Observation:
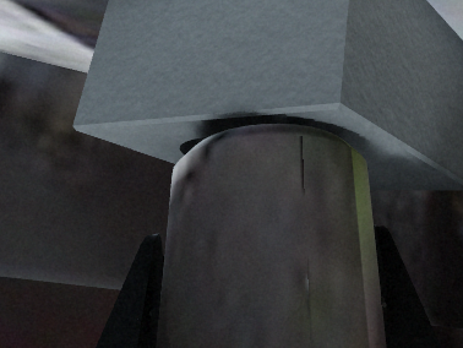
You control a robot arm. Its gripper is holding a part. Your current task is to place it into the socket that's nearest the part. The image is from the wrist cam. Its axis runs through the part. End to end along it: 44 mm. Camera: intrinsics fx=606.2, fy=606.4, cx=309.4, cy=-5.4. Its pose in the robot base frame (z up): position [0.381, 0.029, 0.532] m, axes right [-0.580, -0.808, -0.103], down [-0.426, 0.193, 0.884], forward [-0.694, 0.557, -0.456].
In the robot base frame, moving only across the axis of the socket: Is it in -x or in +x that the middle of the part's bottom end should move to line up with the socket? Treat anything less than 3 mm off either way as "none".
-x

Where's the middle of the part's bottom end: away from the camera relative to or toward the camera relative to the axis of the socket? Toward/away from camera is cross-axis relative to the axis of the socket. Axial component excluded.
Toward

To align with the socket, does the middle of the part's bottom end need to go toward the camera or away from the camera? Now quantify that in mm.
Away, 17 mm

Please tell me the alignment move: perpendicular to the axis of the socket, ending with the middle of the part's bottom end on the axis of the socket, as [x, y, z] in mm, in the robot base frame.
[-12.9, 10.3, 0.0]

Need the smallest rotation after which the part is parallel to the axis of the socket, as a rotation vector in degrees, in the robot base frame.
[-12, -3, 0]

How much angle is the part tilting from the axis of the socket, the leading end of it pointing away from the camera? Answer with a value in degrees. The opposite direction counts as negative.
10

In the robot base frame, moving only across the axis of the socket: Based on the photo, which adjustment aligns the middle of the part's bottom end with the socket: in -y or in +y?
+y

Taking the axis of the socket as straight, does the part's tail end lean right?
Yes

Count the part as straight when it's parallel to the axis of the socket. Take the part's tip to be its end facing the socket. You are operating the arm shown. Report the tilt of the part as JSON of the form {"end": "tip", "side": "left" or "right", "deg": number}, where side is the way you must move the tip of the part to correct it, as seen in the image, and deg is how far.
{"end": "tip", "side": "right", "deg": 7}
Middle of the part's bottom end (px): [270, 157]
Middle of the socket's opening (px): [273, 160]
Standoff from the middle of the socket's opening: 3 mm
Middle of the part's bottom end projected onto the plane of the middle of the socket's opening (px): [273, 136]
